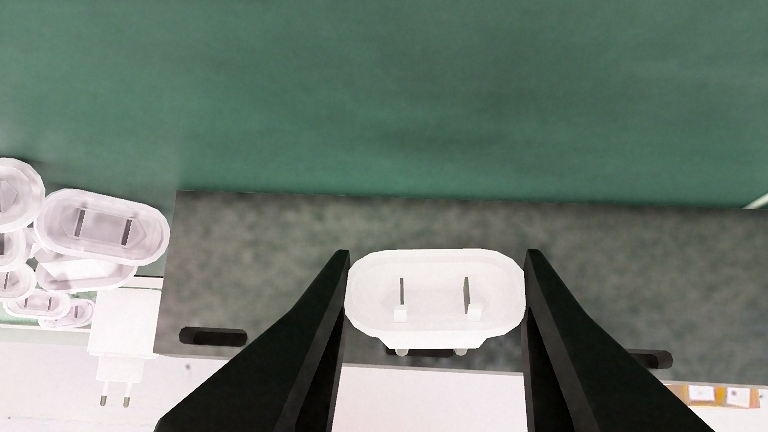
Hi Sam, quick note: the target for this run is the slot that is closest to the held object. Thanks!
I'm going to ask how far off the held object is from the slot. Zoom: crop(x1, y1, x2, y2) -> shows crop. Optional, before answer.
crop(340, 230, 530, 420)
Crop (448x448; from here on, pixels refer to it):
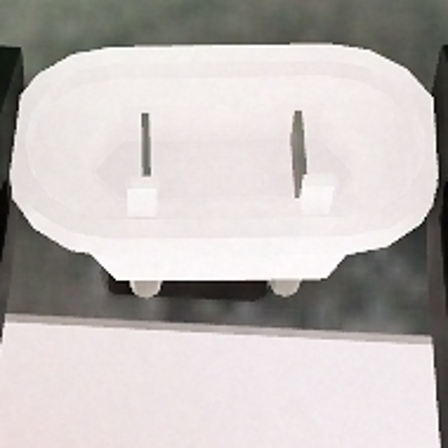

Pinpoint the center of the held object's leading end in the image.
(214, 287)

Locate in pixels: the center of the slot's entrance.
(185, 276)

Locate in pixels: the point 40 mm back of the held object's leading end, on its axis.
(225, 133)

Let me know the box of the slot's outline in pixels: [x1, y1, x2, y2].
[99, 251, 271, 301]

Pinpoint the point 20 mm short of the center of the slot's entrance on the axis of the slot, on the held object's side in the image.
(181, 261)

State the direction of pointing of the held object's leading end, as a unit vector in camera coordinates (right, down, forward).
[0.03, 0.58, 0.82]

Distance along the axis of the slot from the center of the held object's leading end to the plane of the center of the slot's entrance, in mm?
Can't tell exactly when looking along the axis: probably 1 to 24 mm. A side view would help.

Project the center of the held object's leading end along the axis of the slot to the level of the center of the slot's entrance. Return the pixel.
(215, 295)

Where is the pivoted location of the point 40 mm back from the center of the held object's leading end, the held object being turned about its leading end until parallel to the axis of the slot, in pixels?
(213, 254)

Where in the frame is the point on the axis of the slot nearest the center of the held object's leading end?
(182, 266)

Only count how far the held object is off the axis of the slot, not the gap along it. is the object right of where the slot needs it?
yes

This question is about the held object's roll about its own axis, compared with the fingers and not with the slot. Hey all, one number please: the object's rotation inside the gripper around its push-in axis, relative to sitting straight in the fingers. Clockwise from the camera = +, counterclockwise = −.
-4°

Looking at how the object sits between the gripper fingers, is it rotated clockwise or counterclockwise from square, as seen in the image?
Counterclockwise

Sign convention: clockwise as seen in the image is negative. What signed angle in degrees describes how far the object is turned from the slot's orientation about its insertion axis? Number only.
4

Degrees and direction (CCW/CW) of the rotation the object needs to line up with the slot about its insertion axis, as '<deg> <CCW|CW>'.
4 CW

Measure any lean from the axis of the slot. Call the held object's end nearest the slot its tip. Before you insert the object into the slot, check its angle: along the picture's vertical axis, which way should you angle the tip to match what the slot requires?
Up

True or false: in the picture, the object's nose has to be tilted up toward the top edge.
True

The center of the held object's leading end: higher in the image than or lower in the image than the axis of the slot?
lower

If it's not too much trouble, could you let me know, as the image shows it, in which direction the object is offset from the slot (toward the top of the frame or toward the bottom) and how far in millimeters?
Toward the bottom of the frame, 3 mm

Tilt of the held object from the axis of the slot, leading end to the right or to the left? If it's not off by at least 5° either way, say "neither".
neither

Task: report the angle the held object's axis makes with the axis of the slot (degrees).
19°
